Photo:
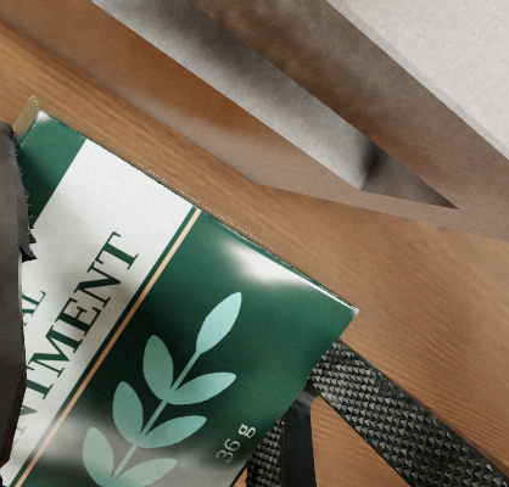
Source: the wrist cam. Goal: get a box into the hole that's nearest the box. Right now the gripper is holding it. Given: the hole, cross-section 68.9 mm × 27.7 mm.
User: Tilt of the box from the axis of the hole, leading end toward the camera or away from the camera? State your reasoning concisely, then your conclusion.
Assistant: If it were straight, the box would be seen about 86° from end-on
It's seen about 92° from end-on
Its back end leans 92 - 86 = 6° away from the camera, so its leading end points toward the camera
Answer: toward
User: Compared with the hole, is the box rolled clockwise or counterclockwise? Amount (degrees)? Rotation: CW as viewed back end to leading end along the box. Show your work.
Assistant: Across its leading end, its midline runs from (36, 99) to (332, 281)
Matched to the hole, that would run from (36, 99) to (330, 280)
So it's rolled about 1° counterclockwise
Answer: counterclockwise, 1°
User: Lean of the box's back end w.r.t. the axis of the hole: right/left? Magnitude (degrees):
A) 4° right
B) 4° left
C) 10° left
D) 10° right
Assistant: B
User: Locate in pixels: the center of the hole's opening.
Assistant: (274, 103)
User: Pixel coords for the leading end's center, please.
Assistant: (202, 202)
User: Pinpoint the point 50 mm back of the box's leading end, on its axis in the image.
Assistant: (51, 437)
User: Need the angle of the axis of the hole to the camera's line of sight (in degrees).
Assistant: 74°
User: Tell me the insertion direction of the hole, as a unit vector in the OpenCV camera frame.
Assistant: [0.48, -0.88, -0.01]
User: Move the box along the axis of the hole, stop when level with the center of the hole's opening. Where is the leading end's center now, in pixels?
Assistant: (260, 96)
